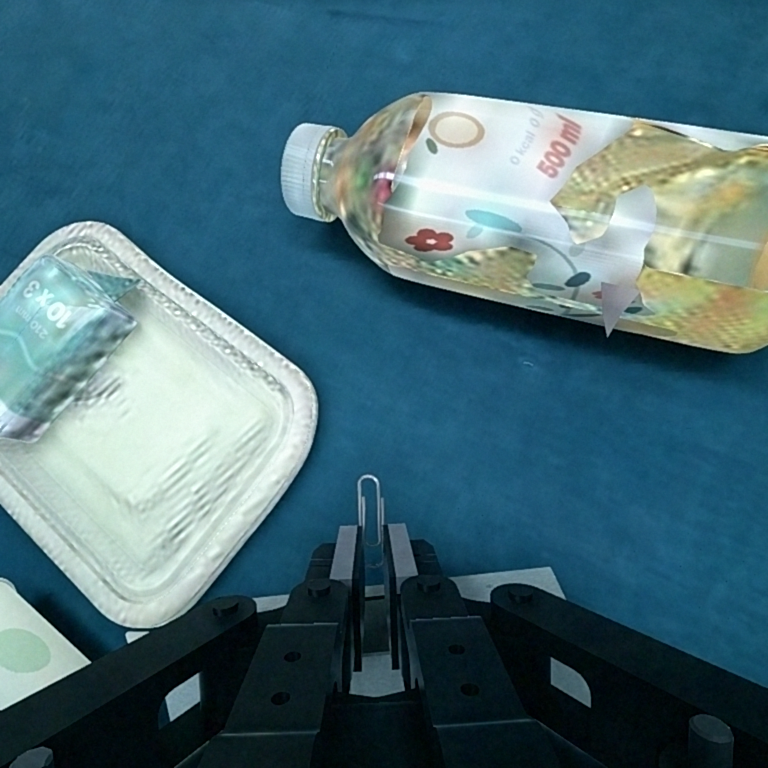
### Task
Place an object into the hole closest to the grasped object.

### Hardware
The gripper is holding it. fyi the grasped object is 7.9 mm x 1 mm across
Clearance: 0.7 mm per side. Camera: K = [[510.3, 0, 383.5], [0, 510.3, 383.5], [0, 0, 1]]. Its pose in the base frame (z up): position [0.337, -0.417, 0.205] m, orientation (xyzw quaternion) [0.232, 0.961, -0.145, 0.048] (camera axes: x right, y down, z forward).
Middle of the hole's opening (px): (370, 598)
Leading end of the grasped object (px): (373, 568)
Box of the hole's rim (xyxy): [355, 594, 385, 602]
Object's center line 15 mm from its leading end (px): (371, 519)
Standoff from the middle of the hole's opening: 11.6 mm
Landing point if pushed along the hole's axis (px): (379, 604)
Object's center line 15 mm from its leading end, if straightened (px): (364, 520)
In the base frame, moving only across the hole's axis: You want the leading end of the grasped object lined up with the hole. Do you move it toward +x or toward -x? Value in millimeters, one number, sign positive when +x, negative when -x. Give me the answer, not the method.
2.6
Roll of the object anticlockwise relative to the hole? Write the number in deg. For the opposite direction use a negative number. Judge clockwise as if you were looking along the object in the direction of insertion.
-9
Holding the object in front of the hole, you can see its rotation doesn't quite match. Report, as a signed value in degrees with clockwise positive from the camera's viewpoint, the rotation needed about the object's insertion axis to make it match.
-9 degrees
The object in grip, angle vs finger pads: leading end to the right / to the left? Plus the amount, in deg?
0°
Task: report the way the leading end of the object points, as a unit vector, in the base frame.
[0.43, 0.83, -0.35]
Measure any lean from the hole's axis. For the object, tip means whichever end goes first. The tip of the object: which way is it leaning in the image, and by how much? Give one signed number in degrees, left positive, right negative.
8°
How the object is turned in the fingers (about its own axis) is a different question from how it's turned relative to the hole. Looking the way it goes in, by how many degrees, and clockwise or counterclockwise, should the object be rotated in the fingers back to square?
It should be rotated 17° counterclockwise back to square.
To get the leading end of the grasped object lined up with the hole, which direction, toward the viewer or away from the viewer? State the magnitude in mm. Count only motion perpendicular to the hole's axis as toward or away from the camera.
4.8 mm away
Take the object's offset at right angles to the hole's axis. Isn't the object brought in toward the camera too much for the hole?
Yes
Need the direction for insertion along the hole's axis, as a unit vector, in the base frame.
[0.31, 0.88, -0.37]
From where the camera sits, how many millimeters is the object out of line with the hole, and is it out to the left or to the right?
2.3 mm, to the right
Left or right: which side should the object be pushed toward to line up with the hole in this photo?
left
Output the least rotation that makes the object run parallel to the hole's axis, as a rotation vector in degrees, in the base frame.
[0, 3, 7]
